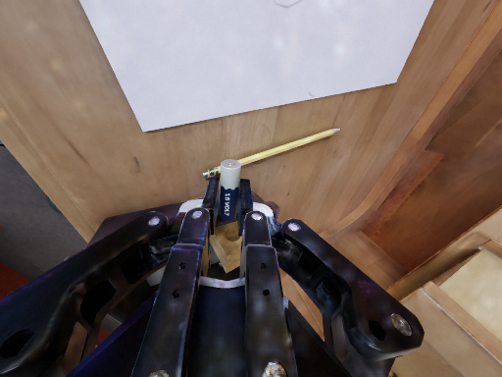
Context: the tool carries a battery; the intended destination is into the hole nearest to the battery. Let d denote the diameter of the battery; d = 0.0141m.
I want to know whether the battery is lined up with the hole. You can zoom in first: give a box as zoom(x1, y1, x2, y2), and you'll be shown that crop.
zoom(160, 150, 270, 260)
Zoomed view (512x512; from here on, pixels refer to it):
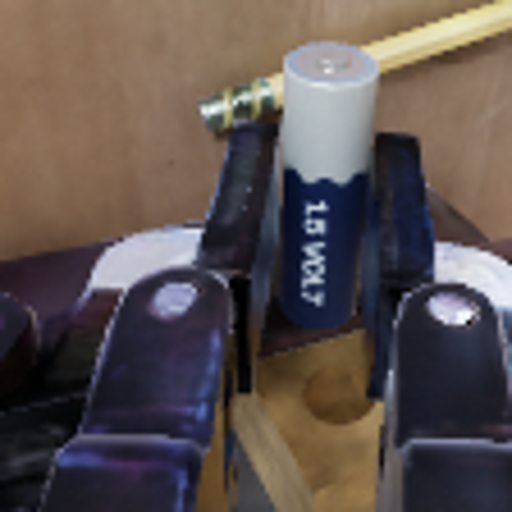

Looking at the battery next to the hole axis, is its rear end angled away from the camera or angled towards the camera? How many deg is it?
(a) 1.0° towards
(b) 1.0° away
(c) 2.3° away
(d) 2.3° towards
c

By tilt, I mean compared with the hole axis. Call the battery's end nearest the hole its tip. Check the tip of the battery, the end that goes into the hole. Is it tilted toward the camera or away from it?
Toward the camera

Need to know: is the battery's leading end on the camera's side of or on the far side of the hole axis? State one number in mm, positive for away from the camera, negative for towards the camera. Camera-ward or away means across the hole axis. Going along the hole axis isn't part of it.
0

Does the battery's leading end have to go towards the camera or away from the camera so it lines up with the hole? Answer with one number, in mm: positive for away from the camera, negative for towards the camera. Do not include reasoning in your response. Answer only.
0

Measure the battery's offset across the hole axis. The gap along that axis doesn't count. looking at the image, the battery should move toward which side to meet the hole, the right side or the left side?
the right side

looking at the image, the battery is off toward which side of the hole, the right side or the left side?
the left side

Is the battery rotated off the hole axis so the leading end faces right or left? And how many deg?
left, 0.2°

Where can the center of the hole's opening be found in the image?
(340, 393)

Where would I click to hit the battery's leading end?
(319, 303)

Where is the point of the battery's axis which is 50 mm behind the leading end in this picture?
(332, 58)

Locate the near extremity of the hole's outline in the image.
(338, 424)

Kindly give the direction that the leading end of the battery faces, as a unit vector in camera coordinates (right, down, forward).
[-0.11, 0.81, 0.57]

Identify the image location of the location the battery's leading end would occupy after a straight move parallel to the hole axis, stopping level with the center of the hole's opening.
(315, 390)

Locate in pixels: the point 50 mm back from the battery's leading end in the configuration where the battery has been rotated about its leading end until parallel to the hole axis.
(330, 64)

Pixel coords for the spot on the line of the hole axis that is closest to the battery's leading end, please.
(346, 306)

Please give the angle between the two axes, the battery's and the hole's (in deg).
2.3°
